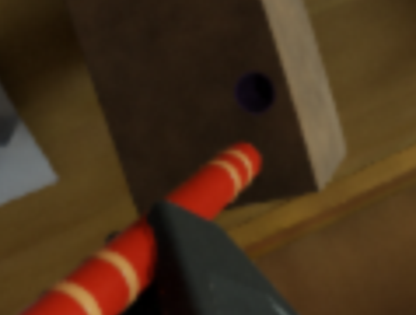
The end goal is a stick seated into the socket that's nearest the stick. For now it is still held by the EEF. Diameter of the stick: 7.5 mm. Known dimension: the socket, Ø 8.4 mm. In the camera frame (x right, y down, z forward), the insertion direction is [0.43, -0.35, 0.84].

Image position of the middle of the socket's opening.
[254, 93]
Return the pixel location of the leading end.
[244, 159]
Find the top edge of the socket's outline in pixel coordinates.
[255, 73]
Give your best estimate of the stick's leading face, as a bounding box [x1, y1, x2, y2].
[225, 140, 262, 177]
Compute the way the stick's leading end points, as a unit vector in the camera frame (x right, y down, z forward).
[0.41, -0.35, 0.84]
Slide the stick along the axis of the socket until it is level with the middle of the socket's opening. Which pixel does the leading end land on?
[274, 134]
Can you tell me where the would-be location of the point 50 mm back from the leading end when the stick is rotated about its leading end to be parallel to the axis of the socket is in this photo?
[107, 272]
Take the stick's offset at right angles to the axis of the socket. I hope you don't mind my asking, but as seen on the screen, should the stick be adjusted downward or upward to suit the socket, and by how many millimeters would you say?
Upward, 8 mm
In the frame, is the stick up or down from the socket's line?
It's down from the line in the frame.
